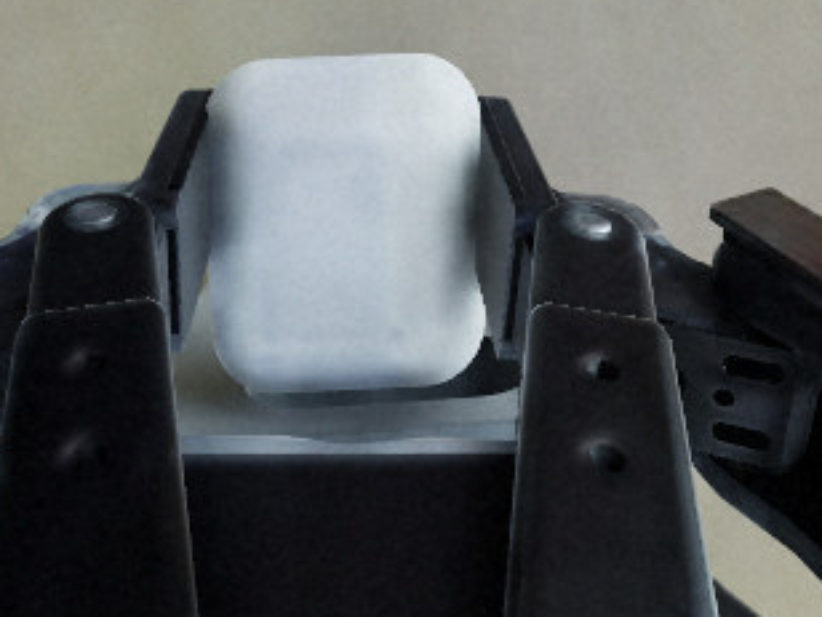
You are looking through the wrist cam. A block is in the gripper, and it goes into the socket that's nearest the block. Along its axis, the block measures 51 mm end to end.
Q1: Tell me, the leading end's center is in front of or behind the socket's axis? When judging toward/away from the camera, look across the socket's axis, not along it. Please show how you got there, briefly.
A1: Leading end at (350, 377), socket at (390, 368)
Gap along the axis ≈ 1.1 mm
Pushed straight in, it lands at (350, 384)
Its miss has a component of 13.4 px toward the viewer
Scale that way ≈ 2.44 px/mm
Offset = 13.4 / 2.44 = 5.5 mm
Final answer: In front

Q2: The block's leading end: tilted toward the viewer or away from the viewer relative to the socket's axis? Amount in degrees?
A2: Away, 9°

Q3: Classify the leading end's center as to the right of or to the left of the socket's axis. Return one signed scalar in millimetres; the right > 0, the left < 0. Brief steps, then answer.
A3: Leading end at (350, 377), socket at (390, 368)
Gap along the axis ≈ 1.1 mm
Pushed straight in, it lands at (350, 384)
Its miss has a component of 40.7 px to the left
Scale that way ≈ 6.21 px/mm
Offset = 40.7 / 6.21 = 6.6 mm
Final answer: -6.6
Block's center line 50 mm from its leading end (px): (338, 64)
